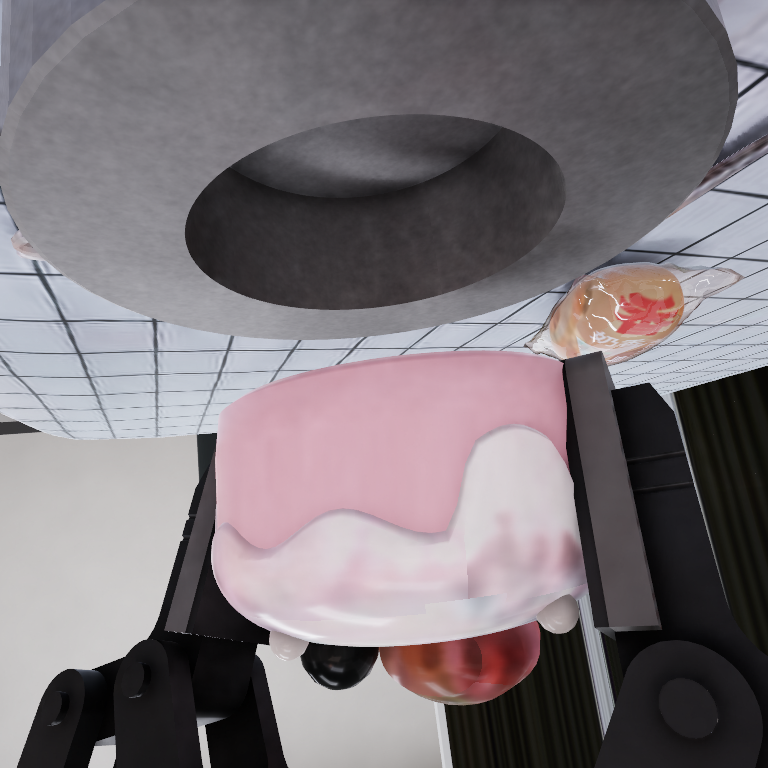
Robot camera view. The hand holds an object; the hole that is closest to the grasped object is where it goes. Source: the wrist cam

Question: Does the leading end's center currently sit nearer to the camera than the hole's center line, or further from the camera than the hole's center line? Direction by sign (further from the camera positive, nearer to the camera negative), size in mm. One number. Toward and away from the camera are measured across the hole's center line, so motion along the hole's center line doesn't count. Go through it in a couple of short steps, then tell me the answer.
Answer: Leading end at [399, 397], hole at [378, 242]
Gap along the axis ≈ 29.3 mm
Pushed straight in, it lands at [379, 250]
Its miss has a component of 8.1 px further from the camera
Scale that way ≈ 2.39 px/mm
Offset = 8.1 / 2.39 = 3.4 mm
Answer: 3.4
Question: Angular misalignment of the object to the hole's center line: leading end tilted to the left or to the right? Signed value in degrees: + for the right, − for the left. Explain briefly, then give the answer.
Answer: Leading end at [399, 397]
50 mm back along its center line: [434, 695]
If it were straight, that would be at [439, 693]
The difference has a component of 4.9 px to the left
At about 6.11 px/mm, that's 4.9 / 6.11 = 0.8 mm
Its rear end leans asin(0.8 / 50) = 1° that way, so its leading end points to the right
Answer: 1
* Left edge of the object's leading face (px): [232, 416]
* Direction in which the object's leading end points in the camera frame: [-0.11, -0.97, 0.22]
